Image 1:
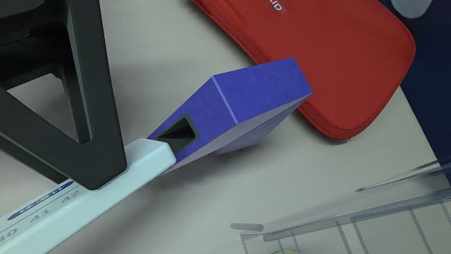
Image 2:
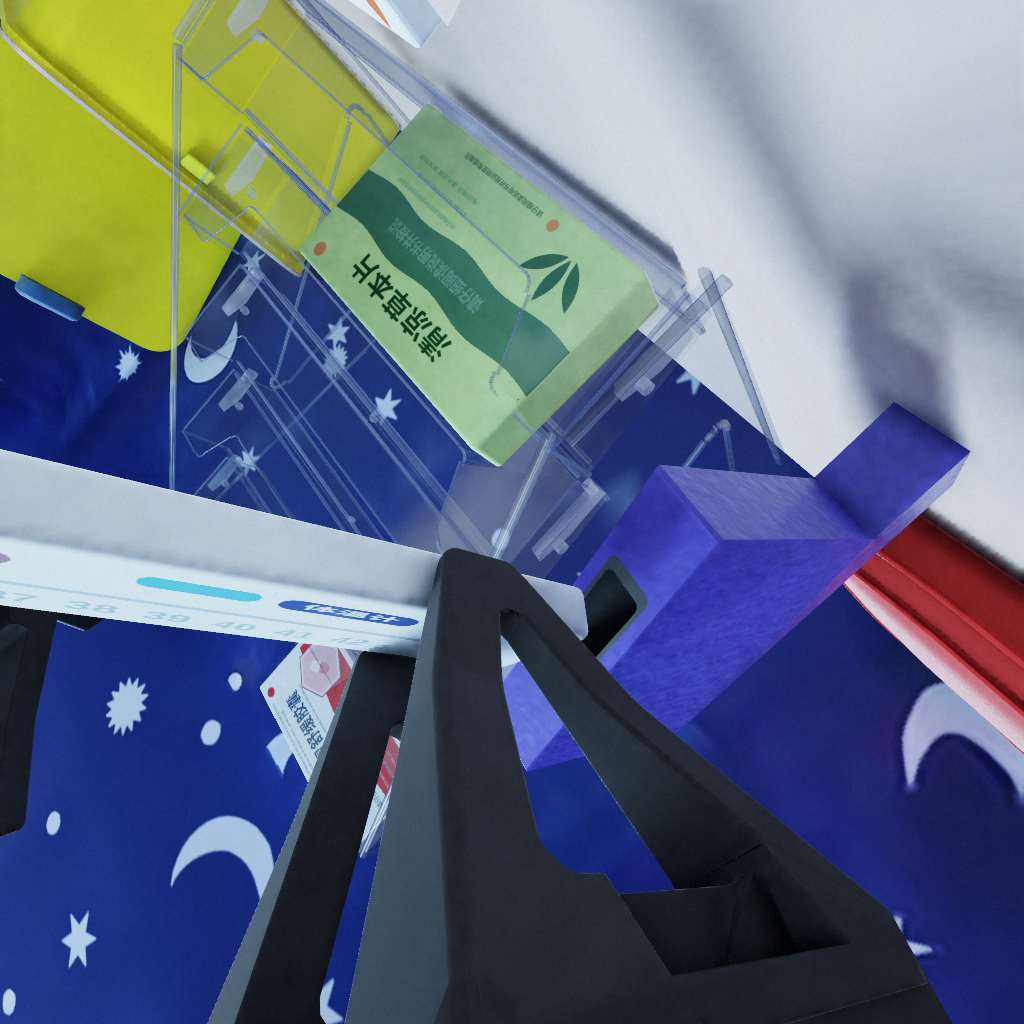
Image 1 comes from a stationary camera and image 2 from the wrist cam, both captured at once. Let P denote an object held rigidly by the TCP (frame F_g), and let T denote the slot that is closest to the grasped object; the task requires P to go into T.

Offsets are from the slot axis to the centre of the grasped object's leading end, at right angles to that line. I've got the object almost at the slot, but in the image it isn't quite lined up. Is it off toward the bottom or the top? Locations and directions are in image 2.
top
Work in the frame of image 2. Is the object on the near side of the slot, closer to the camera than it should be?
No
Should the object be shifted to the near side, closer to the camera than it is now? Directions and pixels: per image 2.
Yes
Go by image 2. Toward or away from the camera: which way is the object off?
Away from the camera
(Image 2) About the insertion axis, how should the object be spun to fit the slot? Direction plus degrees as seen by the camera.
CCW 22°
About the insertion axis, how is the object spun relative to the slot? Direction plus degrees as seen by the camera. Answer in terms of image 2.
CW 22°
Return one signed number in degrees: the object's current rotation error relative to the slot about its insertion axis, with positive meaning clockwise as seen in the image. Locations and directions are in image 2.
22
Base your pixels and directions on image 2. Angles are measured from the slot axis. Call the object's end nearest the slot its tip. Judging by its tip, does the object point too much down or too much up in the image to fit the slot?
down
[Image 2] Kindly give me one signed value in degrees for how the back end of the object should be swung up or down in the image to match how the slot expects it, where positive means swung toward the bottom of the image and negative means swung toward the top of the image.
+12°
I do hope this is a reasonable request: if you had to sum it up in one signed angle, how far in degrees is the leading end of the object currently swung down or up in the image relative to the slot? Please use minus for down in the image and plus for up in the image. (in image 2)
-12°
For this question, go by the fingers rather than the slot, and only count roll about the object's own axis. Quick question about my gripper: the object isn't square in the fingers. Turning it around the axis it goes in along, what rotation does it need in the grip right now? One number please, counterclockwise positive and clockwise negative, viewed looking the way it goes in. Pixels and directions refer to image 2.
18°
